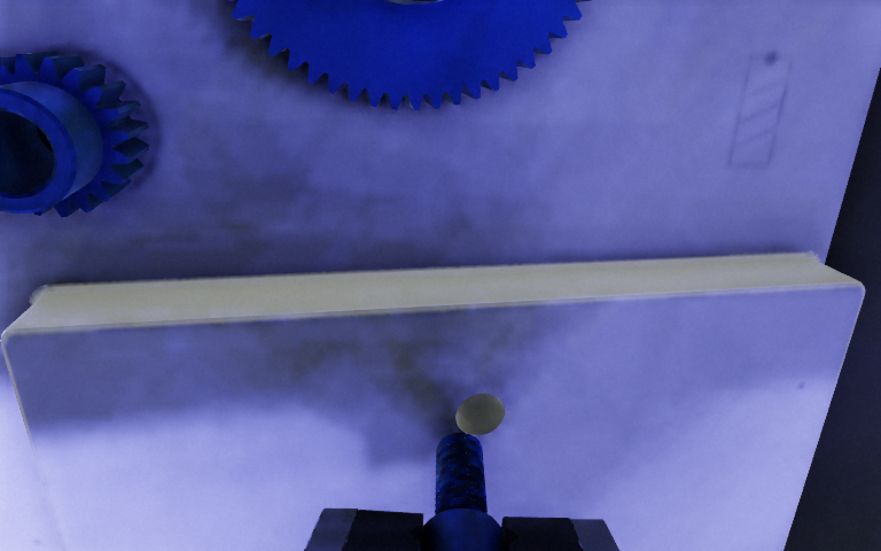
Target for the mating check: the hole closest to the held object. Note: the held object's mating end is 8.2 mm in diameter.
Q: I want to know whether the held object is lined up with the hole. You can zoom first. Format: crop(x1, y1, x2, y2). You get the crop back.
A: crop(330, 301, 580, 551)
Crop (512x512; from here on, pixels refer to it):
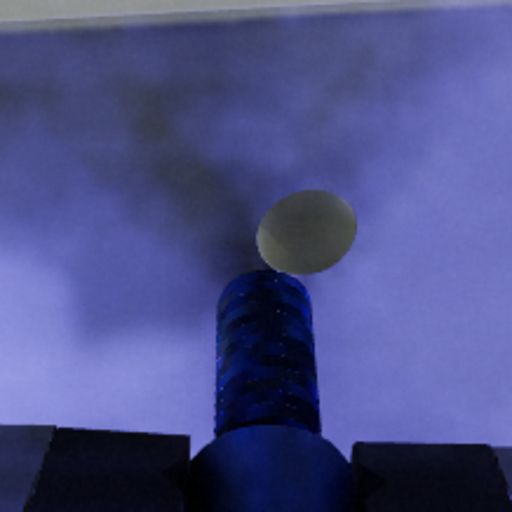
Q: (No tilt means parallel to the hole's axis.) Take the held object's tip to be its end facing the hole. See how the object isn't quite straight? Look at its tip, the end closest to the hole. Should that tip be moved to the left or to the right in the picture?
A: Left
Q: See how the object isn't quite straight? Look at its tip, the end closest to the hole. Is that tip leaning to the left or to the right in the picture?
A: Right
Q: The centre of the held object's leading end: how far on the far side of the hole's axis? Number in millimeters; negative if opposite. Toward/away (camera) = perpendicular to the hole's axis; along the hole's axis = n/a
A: 2.7
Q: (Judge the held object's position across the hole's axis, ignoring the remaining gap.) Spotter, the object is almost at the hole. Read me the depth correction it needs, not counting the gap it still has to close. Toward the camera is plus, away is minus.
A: +2.7 mm
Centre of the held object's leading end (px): (264, 302)
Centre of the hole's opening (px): (307, 234)
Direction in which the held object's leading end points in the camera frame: [0.02, -0.40, 0.91]
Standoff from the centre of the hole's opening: 3.6 mm
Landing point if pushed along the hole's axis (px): (256, 277)
